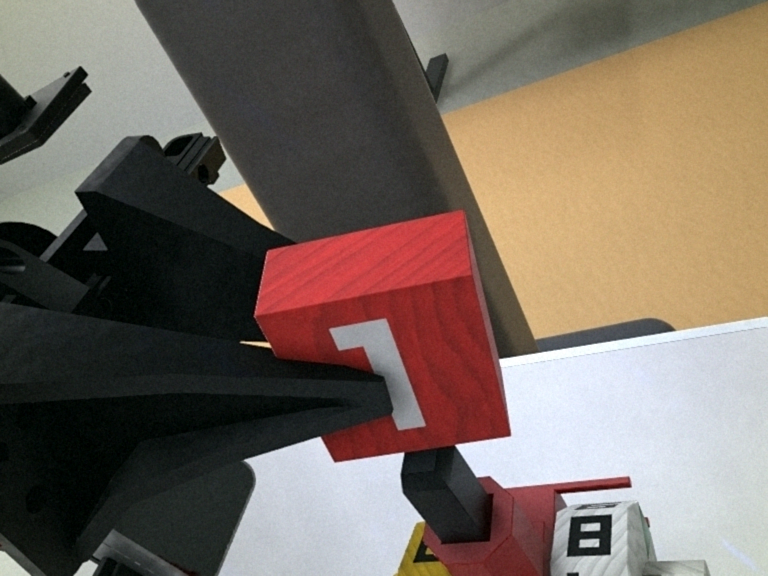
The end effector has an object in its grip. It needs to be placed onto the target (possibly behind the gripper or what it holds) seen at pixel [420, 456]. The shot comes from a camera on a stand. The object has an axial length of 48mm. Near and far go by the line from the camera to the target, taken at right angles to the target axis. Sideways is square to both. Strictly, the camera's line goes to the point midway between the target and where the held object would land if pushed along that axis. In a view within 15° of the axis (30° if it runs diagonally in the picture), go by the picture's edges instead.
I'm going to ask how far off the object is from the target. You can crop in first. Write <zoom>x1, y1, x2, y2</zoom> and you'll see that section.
<zoom>260, 250, 560, 550</zoom>
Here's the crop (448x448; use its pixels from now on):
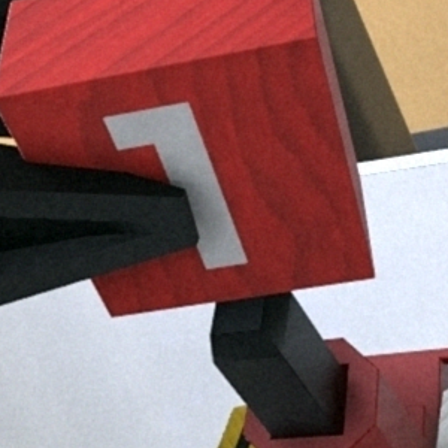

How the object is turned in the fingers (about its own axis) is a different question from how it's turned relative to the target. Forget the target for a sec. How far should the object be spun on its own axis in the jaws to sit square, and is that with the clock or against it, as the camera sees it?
13.4 degrees with the clock

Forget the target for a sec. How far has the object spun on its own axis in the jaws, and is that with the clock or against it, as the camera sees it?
13.4 degrees against the clock

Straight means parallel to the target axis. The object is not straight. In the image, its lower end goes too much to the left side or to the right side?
left

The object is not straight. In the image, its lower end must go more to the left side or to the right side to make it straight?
right

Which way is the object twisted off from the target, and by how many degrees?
Counterclockwise, 14.9°

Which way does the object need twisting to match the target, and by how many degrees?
Clockwise, 14.9°

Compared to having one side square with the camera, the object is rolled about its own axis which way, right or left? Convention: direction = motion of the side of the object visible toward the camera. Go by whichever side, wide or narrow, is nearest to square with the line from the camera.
left

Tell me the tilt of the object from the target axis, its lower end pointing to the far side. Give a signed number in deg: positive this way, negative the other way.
7.6

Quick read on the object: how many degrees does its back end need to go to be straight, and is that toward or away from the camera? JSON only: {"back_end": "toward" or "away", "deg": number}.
{"back_end": "away", "deg": 7.6}

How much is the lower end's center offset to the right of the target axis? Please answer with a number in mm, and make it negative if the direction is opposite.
5.3

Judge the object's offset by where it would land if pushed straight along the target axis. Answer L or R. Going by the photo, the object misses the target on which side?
R

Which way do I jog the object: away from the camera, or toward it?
toward

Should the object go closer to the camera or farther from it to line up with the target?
Closer
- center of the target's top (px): (239, 308)
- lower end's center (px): (238, 247)
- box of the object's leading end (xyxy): [110, 179, 376, 319]
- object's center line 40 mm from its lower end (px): (168, 62)
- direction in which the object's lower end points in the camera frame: [0.26, 0.72, 0.65]
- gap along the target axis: 6.5 mm
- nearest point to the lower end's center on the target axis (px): (221, 284)
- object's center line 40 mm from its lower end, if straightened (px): (114, 67)
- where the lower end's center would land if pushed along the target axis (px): (255, 272)
